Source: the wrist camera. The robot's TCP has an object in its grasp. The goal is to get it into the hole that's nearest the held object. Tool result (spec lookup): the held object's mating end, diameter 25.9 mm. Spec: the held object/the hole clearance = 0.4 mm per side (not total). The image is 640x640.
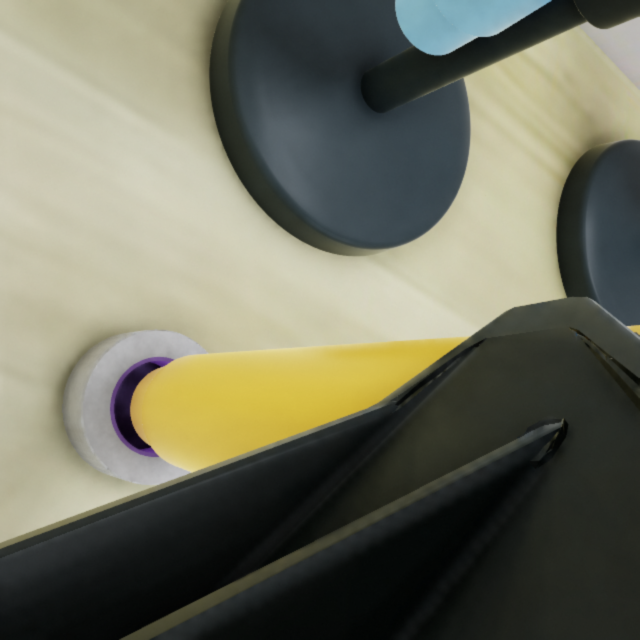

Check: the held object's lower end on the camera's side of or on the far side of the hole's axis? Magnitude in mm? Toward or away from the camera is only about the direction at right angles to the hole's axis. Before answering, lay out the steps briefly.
Leading end at (170, 407), hole at (158, 406)
Gap along the axis ≈ 3.5 mm
Pushed straight in, it lands at (165, 407)
Its miss has a component of 6.9 px away from the camera
Scale that way ≈ 3.21 px/mm
Offset = 6.9 / 3.21 = 2.1 mm
Answer: Far side, 2.1 mm
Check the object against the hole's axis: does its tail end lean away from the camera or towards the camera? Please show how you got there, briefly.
Leading end at (170, 407)
50 mm back along its center line: (250, 419)
If it were straight, that would be at (259, 415)
The difference has a component of 8.9 px towards the camera
At about 3.73 px/mm, that's 8.9 / 3.73 = 2.4 mm
Its tail end leans asin(2.4 / 50) = 3° that way, so its leading end points away from the camera
Answer: Towards
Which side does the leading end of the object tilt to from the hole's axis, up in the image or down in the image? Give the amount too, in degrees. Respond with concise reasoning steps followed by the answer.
Leading end at (170, 407)
50 mm back along its center line: (250, 419)
If it were straight, that would be at (259, 415)
The difference has a component of 4.7 px down in the image
At about 4.36 px/mm, that's 4.7 / 4.36 = 1.1 mm
Its tail end leans asin(1.1 / 50) = 1° that way, so its leading end points up in the image
Answer: Up, 1°
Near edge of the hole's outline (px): (114, 402)
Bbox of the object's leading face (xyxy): [129, 365, 209, 450]
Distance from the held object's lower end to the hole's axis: 2.2 mm
